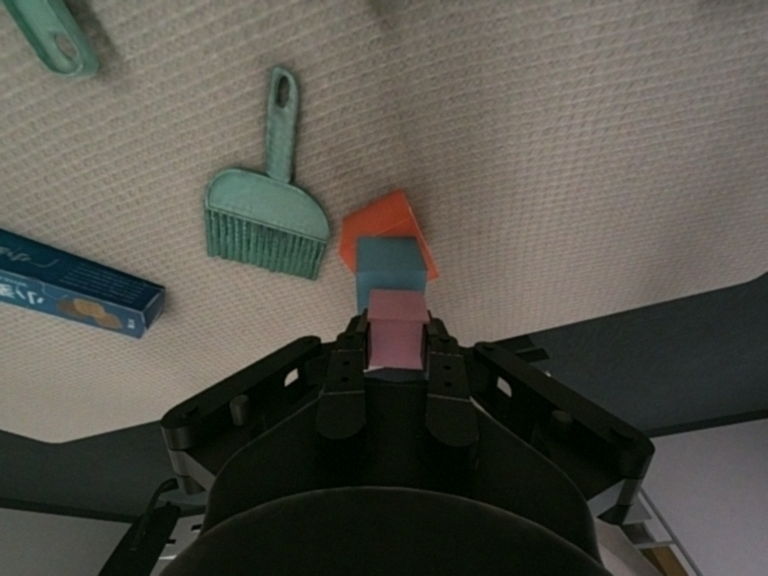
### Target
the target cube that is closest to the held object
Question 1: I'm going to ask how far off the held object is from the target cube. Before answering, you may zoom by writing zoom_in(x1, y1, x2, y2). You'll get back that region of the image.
zoom_in(300, 250, 430, 380)
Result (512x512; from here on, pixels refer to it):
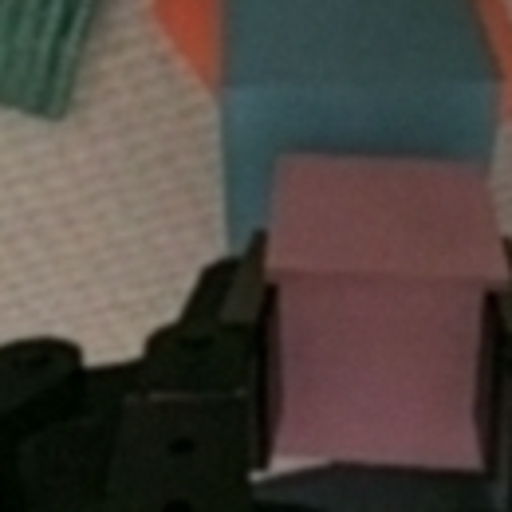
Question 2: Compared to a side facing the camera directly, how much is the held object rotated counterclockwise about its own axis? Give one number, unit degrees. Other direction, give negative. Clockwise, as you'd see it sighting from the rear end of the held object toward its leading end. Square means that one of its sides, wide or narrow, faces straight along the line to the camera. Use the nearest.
-0.5
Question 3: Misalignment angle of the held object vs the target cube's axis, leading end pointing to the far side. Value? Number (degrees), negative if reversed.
14.8
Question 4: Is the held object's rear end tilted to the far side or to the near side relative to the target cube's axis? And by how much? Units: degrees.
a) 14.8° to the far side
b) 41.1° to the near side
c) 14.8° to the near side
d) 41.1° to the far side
c
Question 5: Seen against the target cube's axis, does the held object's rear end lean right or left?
Left
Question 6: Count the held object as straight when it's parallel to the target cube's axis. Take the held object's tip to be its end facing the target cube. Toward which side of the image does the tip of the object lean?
Right
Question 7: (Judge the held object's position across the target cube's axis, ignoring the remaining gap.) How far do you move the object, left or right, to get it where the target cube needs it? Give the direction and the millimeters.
2.6 mm left
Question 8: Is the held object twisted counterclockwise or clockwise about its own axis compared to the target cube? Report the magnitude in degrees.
Counterclockwise, 1.2°
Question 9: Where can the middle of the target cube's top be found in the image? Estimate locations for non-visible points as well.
(357, 191)
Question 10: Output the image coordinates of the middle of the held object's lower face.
(379, 246)
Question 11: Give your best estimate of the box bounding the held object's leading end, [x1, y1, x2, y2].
[278, 153, 486, 331]
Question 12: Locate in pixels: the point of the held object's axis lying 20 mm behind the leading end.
(378, 312)
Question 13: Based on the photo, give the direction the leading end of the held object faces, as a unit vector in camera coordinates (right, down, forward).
[0.06, -0.44, 0.90]
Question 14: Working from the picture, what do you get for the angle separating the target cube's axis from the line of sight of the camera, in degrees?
42.8°
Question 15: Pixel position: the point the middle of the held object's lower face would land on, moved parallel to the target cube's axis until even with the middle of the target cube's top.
(370, 188)
